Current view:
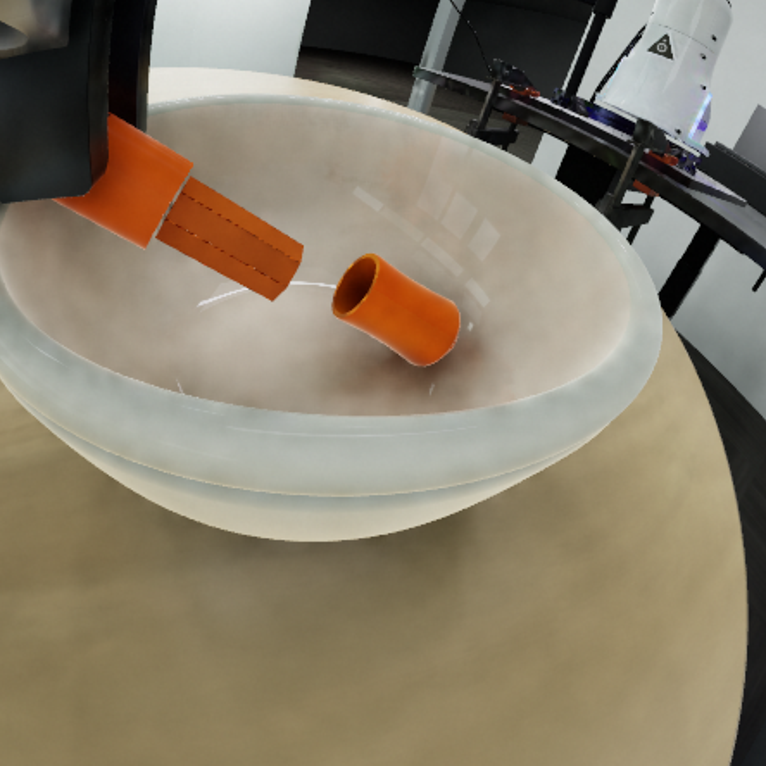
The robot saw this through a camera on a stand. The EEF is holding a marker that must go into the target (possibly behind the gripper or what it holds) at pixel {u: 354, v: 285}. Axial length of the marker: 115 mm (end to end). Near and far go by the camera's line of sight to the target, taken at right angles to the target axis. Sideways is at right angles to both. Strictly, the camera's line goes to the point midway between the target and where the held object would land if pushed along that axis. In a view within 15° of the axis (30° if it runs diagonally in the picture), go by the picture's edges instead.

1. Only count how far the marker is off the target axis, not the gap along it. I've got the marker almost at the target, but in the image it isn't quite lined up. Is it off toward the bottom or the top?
bottom
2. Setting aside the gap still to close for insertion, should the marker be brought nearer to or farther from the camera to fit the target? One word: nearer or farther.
farther
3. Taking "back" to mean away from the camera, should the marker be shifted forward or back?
back
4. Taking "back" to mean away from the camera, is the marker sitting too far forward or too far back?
too far forward
